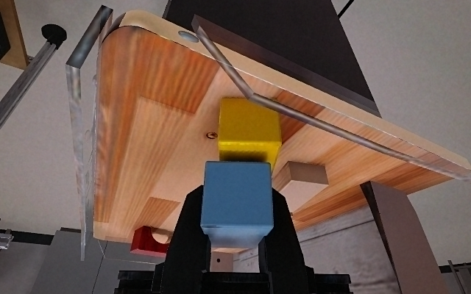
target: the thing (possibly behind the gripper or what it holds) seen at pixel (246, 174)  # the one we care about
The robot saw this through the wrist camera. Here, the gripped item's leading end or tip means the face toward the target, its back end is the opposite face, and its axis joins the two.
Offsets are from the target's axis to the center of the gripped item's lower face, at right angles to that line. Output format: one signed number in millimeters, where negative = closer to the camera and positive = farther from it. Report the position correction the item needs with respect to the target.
-5
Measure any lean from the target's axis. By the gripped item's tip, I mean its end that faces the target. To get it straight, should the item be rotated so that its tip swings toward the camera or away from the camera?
Away from the camera
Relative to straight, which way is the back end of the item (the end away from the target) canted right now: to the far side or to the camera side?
Far side
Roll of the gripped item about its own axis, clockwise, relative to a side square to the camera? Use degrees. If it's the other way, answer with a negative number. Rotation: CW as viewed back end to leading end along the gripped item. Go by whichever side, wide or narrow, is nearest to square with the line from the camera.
2
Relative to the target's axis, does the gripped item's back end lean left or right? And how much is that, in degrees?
0°
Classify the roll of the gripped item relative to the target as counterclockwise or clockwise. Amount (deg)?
clockwise, 1°
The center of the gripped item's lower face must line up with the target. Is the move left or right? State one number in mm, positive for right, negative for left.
6
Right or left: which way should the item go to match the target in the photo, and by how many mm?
Right, 6 mm
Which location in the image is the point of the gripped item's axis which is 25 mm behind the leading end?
(235, 232)
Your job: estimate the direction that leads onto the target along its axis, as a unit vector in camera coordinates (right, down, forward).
[0.02, -0.83, 0.56]
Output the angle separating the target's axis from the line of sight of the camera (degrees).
63°
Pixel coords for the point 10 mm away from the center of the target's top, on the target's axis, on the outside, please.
(246, 192)
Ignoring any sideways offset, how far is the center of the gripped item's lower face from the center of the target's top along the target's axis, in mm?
4 mm
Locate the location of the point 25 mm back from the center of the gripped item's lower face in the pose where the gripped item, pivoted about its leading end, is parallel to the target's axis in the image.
(235, 231)
